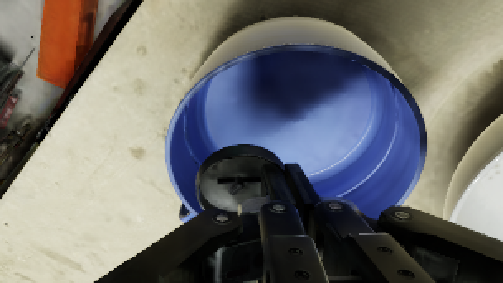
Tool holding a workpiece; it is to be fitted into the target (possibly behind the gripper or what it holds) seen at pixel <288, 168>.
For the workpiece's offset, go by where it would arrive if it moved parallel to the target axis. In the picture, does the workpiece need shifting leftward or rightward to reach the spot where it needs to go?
It needs shifting rightward.
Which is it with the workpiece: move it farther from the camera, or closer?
Move it closer to the camera, 2 mm.
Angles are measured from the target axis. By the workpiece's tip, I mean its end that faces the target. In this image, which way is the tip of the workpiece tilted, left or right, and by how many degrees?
Left, 8.3 degrees
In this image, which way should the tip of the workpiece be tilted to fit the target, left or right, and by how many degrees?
Right, 8.3 degrees
